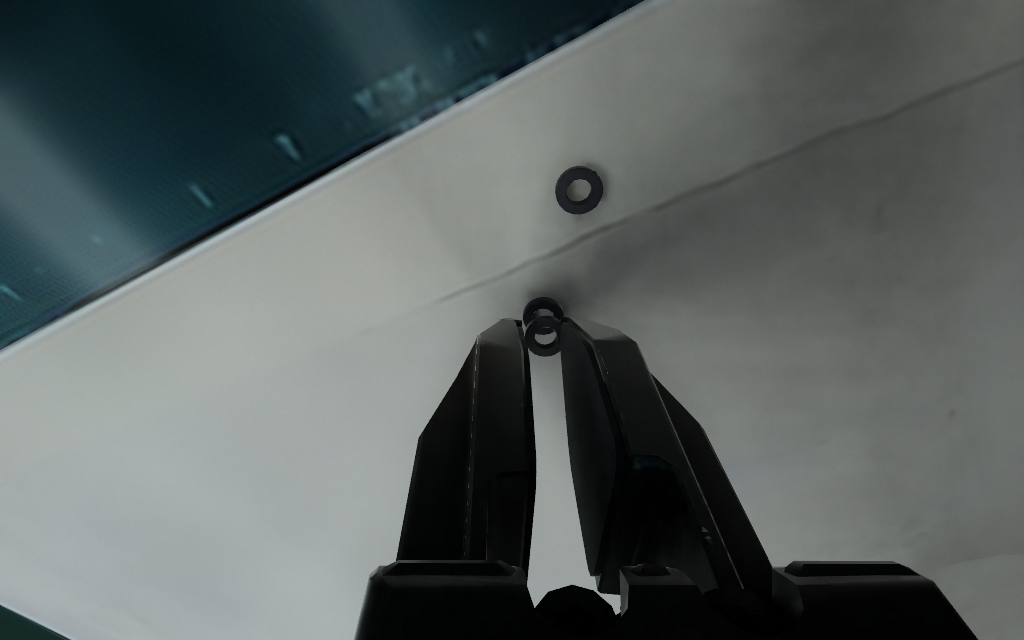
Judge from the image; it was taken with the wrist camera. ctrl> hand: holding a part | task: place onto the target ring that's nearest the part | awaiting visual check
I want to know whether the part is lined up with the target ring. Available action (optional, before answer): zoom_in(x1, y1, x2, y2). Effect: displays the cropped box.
zoom_in(500, 280, 600, 380)
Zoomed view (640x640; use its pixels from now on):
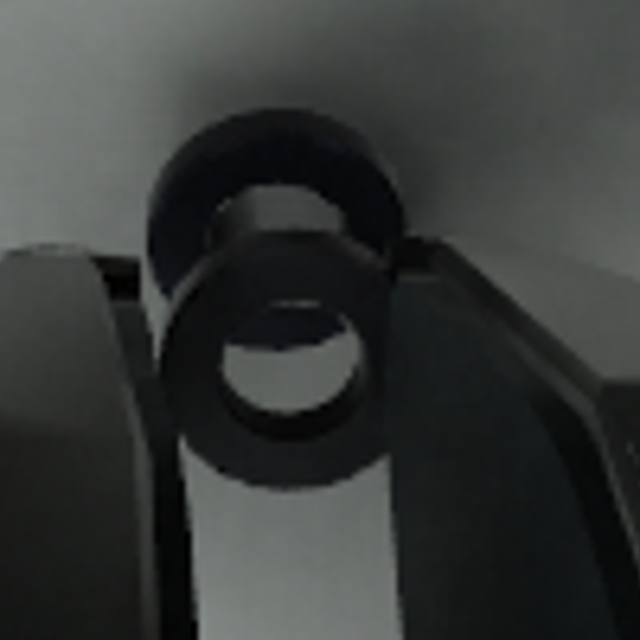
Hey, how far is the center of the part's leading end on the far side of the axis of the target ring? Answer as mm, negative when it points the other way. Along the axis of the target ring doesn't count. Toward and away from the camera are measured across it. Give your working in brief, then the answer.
Leading end at (289, 348), target ring at (277, 246)
Gap along the axis ≈ 3.5 mm
Pushed straight on, it lands at (283, 294)
Its miss has a component of 48.1 px away from the camera
Scale that way ≈ 23.1 px/mm
Offset = 48.1 / 23.1 = 2.1 mm
So: 2.1
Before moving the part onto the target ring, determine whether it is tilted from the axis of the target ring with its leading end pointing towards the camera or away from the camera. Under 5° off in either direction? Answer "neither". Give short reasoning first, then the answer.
If it were straight, the part would be seen about 34° from end-on
It's seen about 24° from end-on
Its tail end leans 34 - 24 = 10° towards the camera, so its leading end points away from the camera
So: Away
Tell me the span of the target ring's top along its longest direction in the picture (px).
263
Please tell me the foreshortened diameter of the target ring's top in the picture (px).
220
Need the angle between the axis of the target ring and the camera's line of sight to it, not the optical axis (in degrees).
32
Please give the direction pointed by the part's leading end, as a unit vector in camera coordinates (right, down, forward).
[-0.01, -0.37, 0.93]
